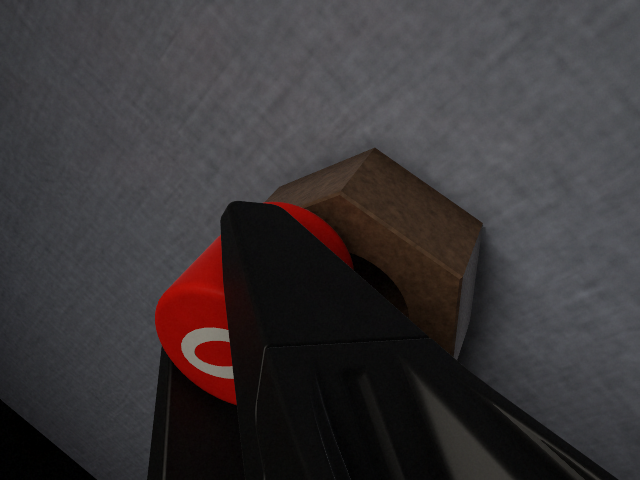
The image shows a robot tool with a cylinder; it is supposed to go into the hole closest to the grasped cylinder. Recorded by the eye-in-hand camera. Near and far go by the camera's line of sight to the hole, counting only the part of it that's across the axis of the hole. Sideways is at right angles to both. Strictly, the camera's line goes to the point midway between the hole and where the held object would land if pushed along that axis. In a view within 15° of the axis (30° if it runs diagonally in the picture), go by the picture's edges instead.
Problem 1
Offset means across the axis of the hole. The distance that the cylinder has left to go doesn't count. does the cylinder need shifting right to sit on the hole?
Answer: yes

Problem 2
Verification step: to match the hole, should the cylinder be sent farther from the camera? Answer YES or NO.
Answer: YES
